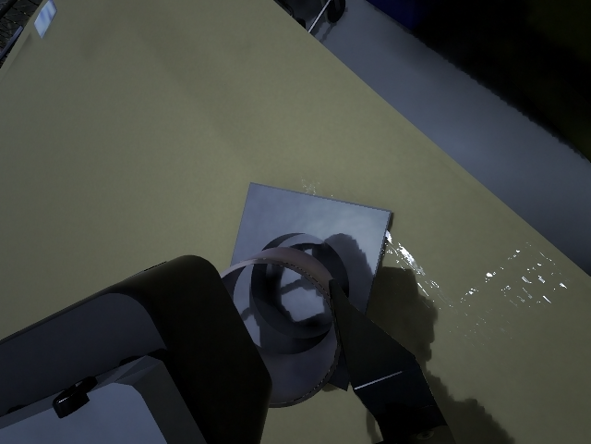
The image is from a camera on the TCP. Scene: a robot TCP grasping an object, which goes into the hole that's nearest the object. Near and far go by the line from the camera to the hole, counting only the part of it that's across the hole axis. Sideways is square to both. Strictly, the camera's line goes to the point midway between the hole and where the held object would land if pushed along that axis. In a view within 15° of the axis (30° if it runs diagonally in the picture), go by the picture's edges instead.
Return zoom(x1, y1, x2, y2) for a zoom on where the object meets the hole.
zoom(170, 110, 430, 370)
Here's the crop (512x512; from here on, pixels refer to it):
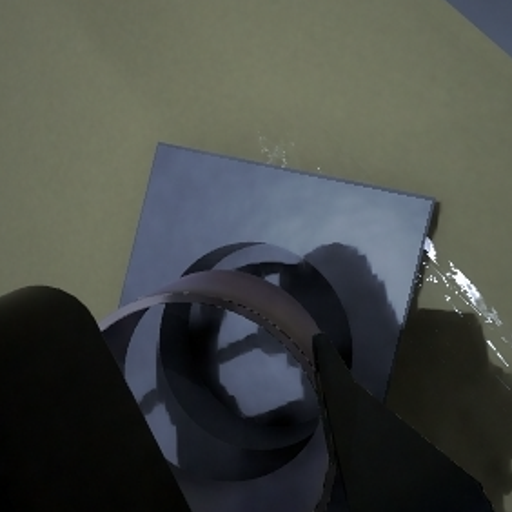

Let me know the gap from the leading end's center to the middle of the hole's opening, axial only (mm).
18.2 mm

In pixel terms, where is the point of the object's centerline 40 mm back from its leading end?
(194, 428)

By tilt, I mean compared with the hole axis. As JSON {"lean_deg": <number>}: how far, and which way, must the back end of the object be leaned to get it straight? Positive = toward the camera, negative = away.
{"lean_deg": -6}

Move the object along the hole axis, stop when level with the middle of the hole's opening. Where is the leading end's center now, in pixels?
(239, 369)

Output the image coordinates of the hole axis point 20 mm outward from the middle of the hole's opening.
(232, 352)

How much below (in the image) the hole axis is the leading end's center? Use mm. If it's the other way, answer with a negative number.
+6.6

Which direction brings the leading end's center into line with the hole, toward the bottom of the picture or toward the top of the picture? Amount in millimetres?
Up, 6.6 mm

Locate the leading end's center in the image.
(222, 379)

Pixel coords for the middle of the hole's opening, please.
(249, 343)

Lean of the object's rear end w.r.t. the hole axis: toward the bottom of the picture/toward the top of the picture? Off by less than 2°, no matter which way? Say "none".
Down

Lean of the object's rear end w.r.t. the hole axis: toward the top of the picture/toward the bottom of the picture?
Down

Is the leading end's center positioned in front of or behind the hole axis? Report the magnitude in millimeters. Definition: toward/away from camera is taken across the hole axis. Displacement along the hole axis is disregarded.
Behind, 9.1 mm

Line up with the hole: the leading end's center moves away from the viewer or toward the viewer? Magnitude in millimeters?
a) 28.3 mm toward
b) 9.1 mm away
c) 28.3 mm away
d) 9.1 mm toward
d

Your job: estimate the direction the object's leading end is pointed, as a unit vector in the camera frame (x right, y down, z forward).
[0.15, -0.03, 0.99]

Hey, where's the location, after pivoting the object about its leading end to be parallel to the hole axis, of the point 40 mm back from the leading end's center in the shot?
(172, 411)

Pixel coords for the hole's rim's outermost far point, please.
(170, 389)
